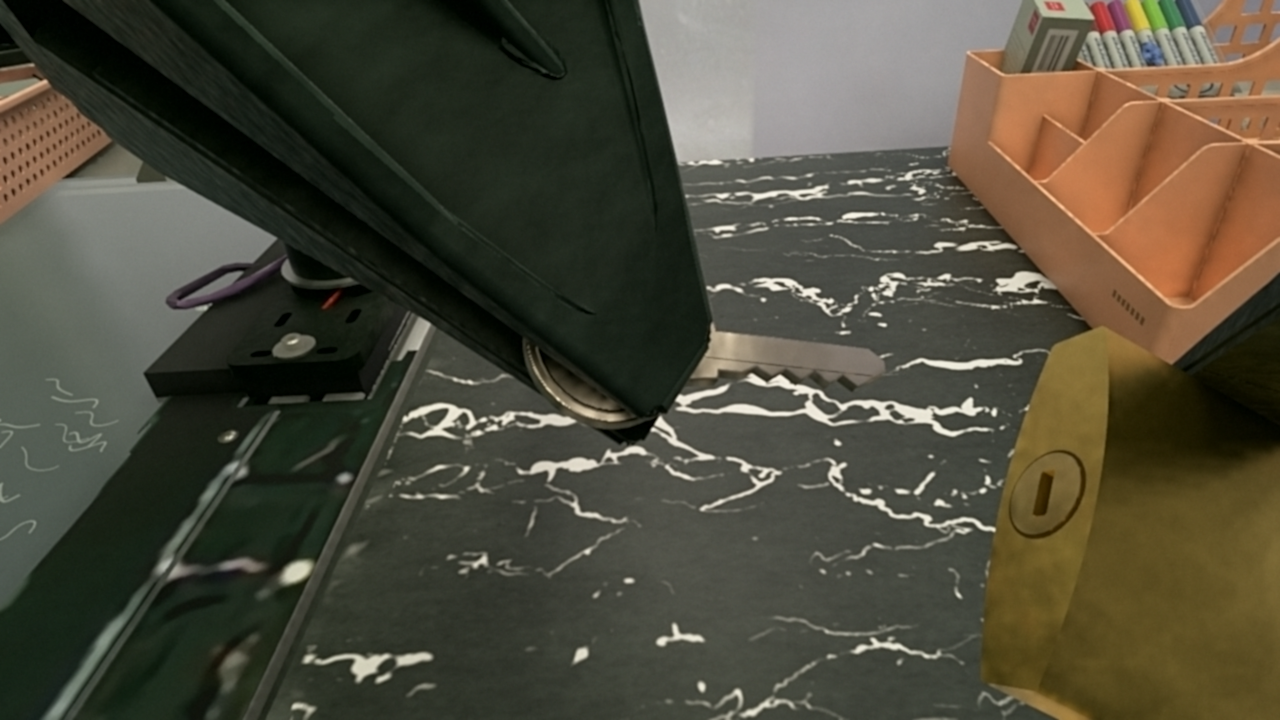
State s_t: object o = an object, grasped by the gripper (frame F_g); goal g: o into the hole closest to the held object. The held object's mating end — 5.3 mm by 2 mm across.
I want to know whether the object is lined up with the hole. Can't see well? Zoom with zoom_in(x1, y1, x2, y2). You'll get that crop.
zoom_in(680, 50, 1250, 620)
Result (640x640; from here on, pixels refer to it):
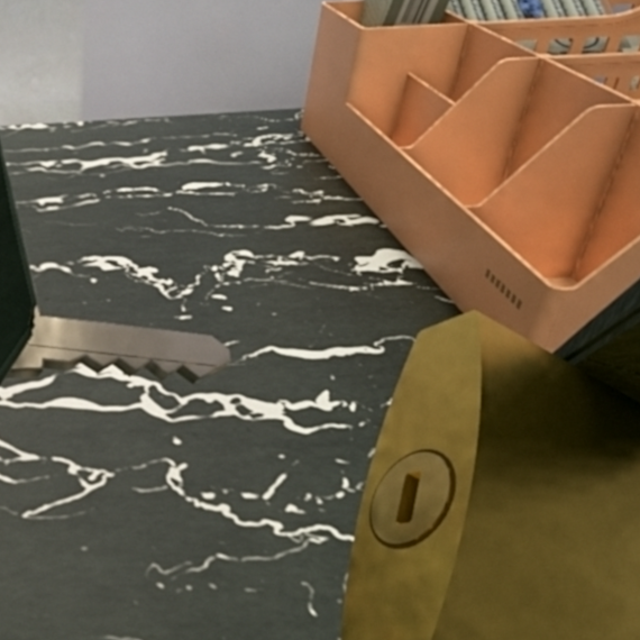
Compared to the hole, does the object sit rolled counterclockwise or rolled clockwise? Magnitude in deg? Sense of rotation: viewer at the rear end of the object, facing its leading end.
Counterclockwise, 12 degrees
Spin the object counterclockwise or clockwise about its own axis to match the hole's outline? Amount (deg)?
Clockwise, 12 degrees
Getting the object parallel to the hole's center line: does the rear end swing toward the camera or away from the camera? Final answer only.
Away
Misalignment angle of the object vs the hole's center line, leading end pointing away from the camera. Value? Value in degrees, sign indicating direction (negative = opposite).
10
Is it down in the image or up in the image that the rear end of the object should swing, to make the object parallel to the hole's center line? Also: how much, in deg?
Up, 19 degrees
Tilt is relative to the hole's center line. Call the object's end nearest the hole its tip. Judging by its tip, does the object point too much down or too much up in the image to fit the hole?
up
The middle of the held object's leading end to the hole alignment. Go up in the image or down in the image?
Down
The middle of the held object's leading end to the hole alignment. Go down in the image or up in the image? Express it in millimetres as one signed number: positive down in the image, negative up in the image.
4.3
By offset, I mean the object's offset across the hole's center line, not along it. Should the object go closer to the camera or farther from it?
Farther
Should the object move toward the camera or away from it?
away
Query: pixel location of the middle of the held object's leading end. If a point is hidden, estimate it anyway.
x=226, y=357
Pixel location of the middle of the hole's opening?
x=408, y=497
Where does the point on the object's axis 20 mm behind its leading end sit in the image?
x=45, y=337
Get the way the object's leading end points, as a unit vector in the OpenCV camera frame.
[0.97, 0.10, 0.23]
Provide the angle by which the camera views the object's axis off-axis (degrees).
59 degrees
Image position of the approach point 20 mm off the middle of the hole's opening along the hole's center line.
x=254, y=417
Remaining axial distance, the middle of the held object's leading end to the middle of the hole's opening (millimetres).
26.4 mm
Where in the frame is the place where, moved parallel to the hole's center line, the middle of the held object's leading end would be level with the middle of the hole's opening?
x=434, y=466
